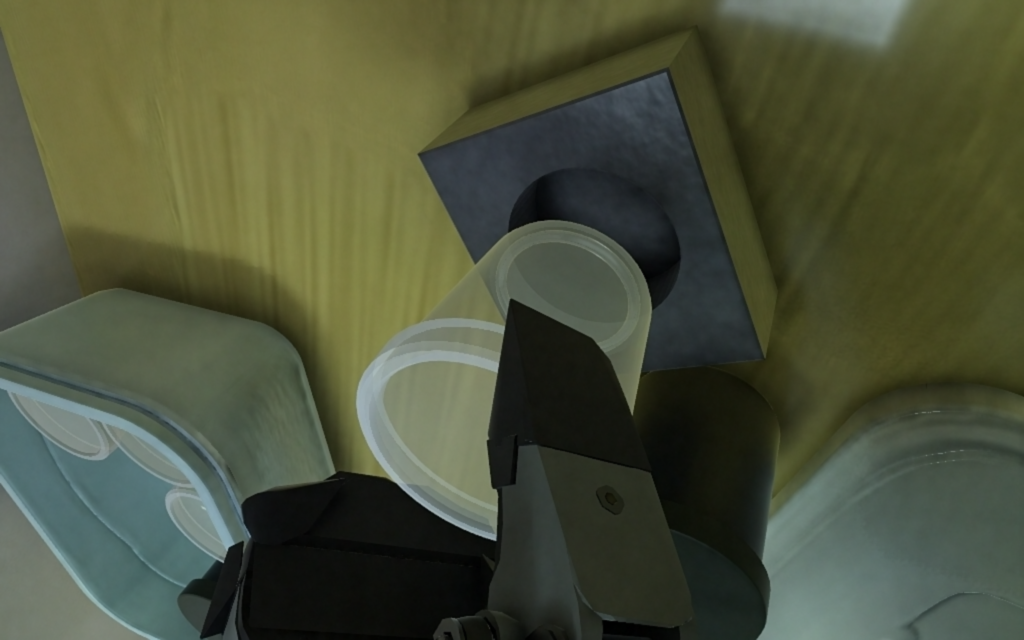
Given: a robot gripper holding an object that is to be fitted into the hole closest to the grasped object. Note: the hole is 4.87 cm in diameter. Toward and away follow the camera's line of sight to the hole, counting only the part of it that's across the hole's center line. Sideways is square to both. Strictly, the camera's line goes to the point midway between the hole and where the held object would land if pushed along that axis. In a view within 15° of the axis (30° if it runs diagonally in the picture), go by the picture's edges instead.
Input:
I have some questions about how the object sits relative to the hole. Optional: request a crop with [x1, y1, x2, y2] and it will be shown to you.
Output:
[310, 30, 810, 530]
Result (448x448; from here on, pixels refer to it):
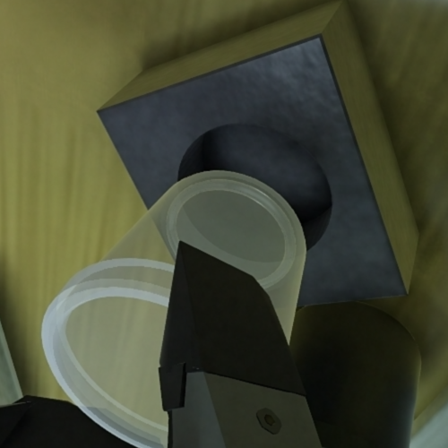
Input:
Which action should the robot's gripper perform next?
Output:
Shift the object 2.3 mm nearer to the camera. Then guide it straight in.
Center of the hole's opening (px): (251, 197)
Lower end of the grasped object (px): (231, 234)
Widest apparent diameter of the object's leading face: 152 px
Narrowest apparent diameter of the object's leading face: 117 px
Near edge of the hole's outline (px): (287, 135)
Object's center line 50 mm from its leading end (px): (166, 358)
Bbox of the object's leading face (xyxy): [160, 168, 305, 293]
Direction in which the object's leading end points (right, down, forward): [0.35, -0.60, 0.72]
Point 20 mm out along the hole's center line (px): (230, 233)
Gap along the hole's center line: 17.6 mm
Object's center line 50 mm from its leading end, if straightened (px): (161, 355)
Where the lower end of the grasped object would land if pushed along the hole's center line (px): (249, 203)
